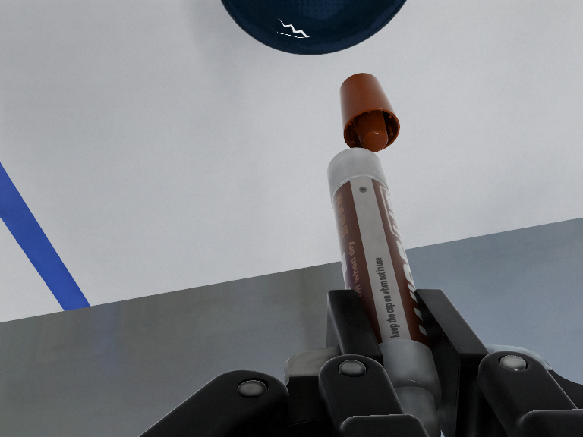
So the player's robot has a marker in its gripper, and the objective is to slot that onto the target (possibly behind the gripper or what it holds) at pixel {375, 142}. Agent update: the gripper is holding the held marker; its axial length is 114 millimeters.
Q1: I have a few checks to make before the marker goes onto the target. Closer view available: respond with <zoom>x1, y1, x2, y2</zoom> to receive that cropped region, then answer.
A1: <zoom>270, 120, 440, 290</zoom>
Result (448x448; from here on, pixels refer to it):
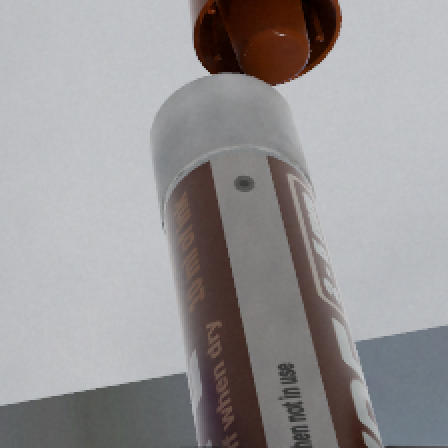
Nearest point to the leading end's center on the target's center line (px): (285, 91)
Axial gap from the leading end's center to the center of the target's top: 5.9 mm
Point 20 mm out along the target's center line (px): (308, 171)

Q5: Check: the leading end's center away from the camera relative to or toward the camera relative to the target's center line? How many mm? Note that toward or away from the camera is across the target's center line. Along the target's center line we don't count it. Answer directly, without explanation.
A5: Away, 4.2 mm

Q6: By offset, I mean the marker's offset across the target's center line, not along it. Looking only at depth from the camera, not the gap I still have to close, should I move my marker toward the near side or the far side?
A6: Toward the near side.
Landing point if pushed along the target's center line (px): (214, 103)
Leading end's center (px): (222, 134)
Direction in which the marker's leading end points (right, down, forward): [-0.04, -0.60, 0.80]

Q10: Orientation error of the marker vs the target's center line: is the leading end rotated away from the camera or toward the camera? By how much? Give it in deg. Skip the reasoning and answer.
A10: Away, 10°

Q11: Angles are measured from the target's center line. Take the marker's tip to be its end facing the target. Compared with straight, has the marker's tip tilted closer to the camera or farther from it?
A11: Farther from the camera.

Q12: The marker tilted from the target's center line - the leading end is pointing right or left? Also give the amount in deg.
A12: Right, 1°

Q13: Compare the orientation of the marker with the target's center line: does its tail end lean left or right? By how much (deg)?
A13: Left, 1°
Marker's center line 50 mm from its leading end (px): (280, 407)
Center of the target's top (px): (276, 59)
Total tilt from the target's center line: 10°
